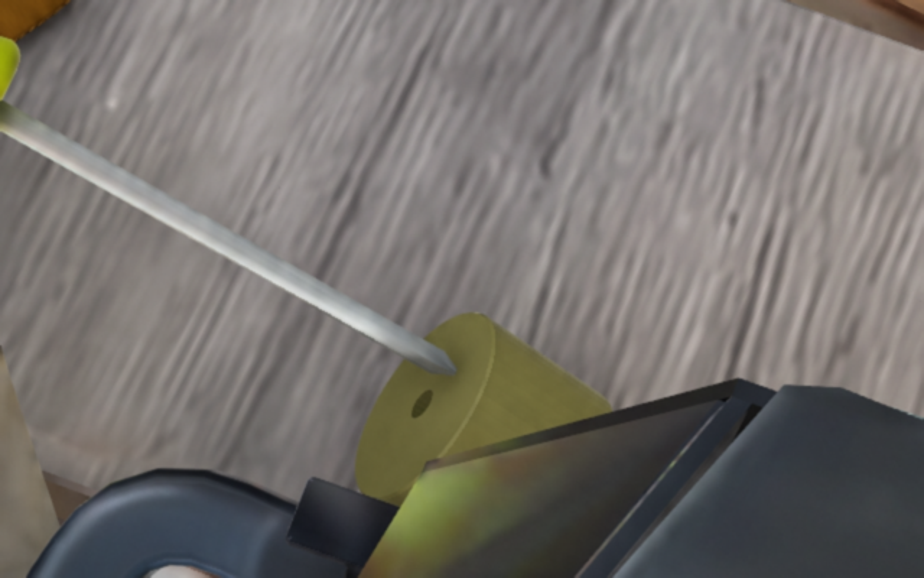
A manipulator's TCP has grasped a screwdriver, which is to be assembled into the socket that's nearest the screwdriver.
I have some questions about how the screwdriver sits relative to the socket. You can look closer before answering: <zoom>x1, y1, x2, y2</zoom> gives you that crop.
<zoom>300, 250, 550, 500</zoom>
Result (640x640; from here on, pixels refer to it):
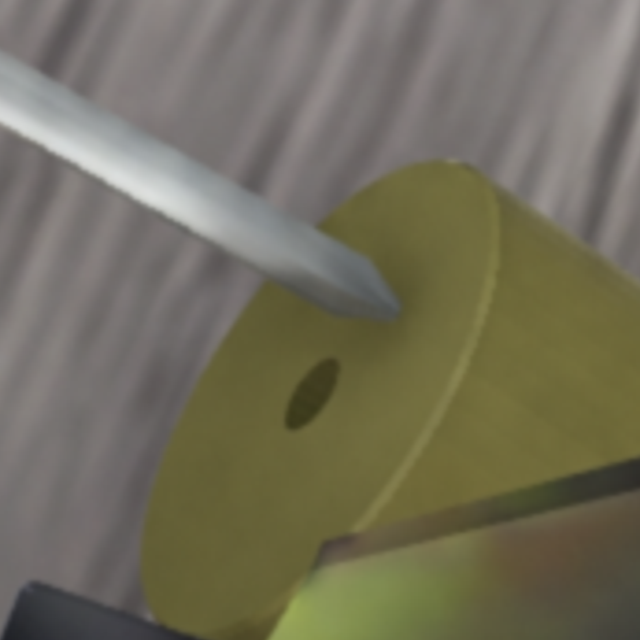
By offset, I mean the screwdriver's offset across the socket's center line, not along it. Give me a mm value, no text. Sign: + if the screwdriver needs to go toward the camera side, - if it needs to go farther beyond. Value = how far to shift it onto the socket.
-6.6
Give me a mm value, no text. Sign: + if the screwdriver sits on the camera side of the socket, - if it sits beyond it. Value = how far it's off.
6.6
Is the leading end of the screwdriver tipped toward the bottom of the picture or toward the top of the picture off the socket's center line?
Up
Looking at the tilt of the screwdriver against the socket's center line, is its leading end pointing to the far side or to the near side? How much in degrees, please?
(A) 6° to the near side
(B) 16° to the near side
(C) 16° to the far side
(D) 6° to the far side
A
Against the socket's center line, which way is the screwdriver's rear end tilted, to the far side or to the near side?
Far side
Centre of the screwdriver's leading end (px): (397, 313)
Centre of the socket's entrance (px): (312, 394)
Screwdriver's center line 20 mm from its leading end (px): (166, 183)
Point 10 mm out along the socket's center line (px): (207, 325)
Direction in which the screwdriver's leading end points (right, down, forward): [0.83, 0.48, 0.28]
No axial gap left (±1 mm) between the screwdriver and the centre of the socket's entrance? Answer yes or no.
Yes
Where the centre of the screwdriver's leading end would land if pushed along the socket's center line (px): (404, 318)
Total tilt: 8°
